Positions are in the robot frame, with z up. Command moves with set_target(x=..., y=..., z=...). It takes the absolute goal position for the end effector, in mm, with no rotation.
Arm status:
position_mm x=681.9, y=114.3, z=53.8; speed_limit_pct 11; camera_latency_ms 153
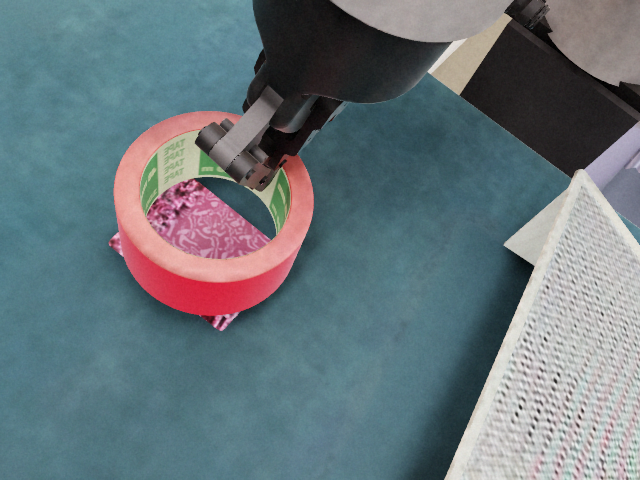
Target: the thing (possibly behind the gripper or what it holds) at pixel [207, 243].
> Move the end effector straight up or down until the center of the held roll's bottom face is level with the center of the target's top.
set_target(x=681.9, y=114.3, z=34.6)

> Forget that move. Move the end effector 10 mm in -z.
set_target(x=681.9, y=114.3, z=43.8)
